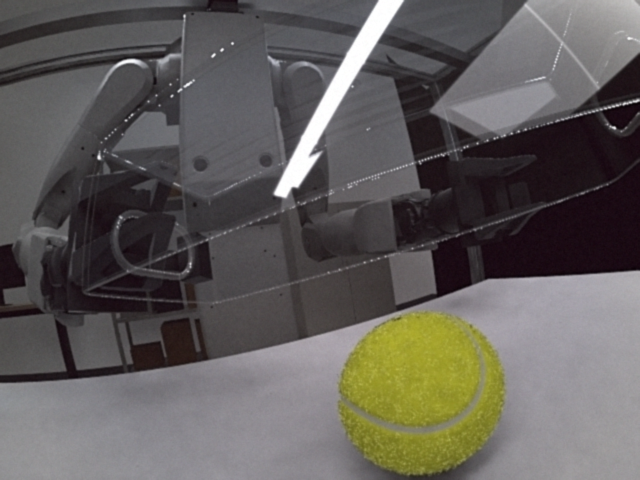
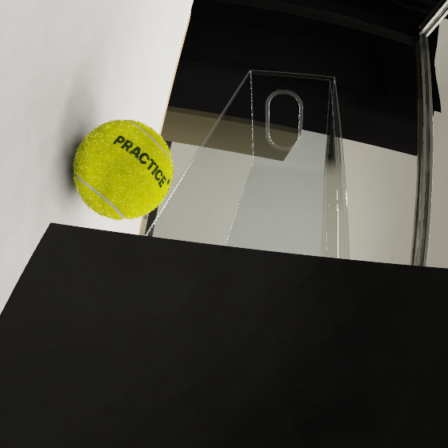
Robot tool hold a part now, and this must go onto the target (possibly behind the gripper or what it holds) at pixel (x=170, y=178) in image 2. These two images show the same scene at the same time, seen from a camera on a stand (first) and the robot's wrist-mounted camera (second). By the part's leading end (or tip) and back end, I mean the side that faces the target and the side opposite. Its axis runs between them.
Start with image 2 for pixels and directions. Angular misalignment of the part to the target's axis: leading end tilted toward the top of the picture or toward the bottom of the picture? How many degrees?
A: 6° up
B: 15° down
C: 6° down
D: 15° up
C

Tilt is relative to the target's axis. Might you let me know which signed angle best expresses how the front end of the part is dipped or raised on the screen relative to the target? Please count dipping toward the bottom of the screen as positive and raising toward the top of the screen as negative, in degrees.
+6°

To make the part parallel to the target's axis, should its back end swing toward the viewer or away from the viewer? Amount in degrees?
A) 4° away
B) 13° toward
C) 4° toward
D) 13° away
D

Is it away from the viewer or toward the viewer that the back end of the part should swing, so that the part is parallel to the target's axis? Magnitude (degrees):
away, 13°

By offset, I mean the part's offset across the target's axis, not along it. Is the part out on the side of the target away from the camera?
Yes

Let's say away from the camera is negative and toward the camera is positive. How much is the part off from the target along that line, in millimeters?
-2.2 mm

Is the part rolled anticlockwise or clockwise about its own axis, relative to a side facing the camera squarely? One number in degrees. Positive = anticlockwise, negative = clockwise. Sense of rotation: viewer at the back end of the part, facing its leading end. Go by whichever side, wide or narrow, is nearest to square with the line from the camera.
33
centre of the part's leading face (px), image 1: (400, 228)
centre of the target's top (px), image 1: (412, 316)
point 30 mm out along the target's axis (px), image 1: (401, 237)
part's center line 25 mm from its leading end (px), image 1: (381, 167)
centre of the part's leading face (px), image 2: (220, 191)
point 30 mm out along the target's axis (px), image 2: (216, 186)
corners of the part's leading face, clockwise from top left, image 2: (250, 67), (253, 164), (167, 406), (120, 273)
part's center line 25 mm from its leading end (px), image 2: (258, 194)
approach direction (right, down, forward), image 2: [-0.98, -0.18, 0.01]
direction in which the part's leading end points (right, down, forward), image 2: [-0.97, -0.09, 0.23]
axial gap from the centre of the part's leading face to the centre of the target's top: 33.0 mm
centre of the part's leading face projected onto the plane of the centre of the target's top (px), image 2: (170, 182)
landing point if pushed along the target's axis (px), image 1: (413, 319)
